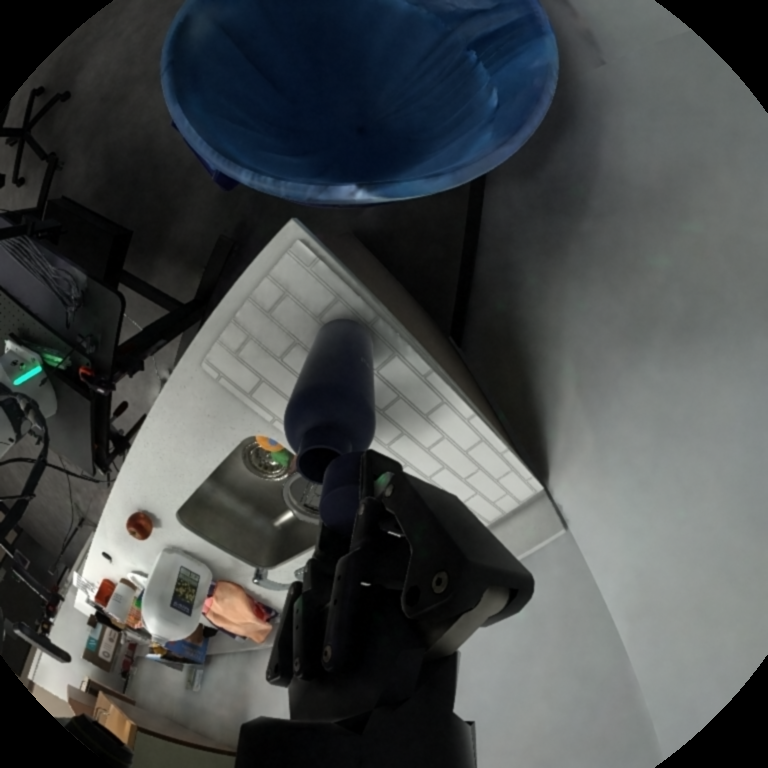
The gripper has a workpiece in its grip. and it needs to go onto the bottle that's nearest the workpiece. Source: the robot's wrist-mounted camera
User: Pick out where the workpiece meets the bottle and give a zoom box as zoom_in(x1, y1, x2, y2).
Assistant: zoom_in(240, 320, 470, 550)
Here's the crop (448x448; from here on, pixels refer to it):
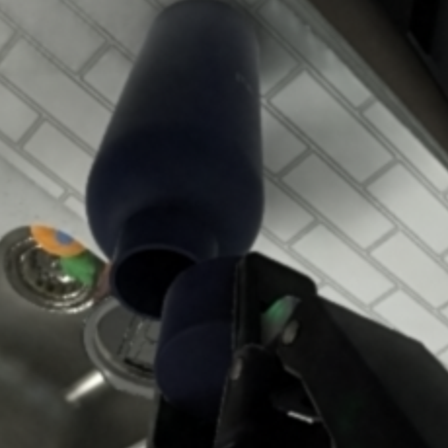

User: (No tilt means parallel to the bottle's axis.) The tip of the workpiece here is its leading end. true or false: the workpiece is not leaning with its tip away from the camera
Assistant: false

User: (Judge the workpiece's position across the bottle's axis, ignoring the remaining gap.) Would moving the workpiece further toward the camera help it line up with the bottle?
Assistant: No

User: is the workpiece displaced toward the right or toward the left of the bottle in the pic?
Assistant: toward the right

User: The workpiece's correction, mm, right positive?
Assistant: -24.0 mm

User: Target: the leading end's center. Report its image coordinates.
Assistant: (236, 311)

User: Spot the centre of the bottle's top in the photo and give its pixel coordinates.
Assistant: (161, 285)

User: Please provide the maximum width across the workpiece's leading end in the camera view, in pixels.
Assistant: 144 px

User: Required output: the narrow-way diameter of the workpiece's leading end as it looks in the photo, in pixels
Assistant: 107 px

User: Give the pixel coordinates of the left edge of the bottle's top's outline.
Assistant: (108, 279)

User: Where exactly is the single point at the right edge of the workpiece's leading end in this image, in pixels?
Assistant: (307, 317)

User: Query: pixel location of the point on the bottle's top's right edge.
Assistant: (215, 290)

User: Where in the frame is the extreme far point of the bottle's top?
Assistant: (160, 322)

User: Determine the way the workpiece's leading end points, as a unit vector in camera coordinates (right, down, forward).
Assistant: [-0.03, -0.42, 0.91]

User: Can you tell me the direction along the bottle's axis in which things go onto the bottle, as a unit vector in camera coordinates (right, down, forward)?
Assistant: [-0.05, -0.47, 0.88]

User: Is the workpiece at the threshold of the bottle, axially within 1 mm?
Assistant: no

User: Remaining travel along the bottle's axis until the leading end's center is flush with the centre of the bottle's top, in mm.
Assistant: 25.6 mm

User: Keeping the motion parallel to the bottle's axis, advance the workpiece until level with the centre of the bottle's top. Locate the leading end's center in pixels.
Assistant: (237, 255)
